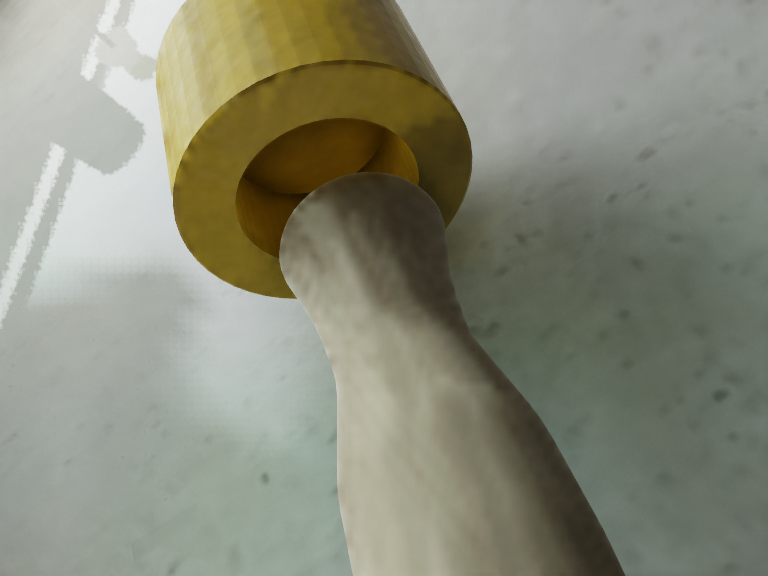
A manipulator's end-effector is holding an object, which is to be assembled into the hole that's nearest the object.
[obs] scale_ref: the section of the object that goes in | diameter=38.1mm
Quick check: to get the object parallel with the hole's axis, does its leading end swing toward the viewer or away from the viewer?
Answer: Toward
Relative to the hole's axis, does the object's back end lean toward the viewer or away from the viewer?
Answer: Toward
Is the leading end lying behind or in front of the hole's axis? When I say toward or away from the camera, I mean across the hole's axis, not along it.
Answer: Behind
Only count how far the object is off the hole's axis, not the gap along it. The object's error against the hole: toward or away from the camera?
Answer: Away
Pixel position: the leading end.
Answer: [357, 231]
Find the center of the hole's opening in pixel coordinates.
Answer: [329, 196]
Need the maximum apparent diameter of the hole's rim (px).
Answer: 187
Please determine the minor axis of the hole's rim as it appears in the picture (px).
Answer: 139
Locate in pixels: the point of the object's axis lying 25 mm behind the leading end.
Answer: [384, 304]
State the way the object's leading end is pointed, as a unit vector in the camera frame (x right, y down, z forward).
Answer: [-0.25, -0.66, 0.71]
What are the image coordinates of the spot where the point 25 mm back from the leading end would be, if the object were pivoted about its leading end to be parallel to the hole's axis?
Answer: [386, 311]
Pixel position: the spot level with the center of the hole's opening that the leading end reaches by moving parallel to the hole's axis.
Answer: [350, 211]
